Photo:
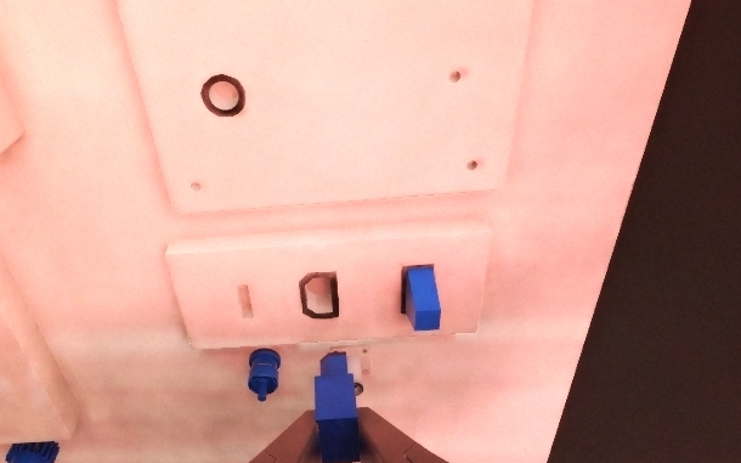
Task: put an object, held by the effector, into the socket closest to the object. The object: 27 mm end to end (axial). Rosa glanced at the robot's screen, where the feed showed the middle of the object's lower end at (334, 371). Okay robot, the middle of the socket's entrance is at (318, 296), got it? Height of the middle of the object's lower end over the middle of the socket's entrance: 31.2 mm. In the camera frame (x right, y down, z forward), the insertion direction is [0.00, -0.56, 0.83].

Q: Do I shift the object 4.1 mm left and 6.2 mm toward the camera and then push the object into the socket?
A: Yes. It's already straight, so go ahead.

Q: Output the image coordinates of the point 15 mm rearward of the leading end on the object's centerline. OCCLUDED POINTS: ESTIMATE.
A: (337, 407)

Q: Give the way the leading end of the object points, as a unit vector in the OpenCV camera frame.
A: [0.00, -0.54, 0.84]

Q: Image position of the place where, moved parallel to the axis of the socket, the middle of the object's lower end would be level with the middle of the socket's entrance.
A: (330, 308)

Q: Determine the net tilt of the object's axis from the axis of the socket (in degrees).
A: 1
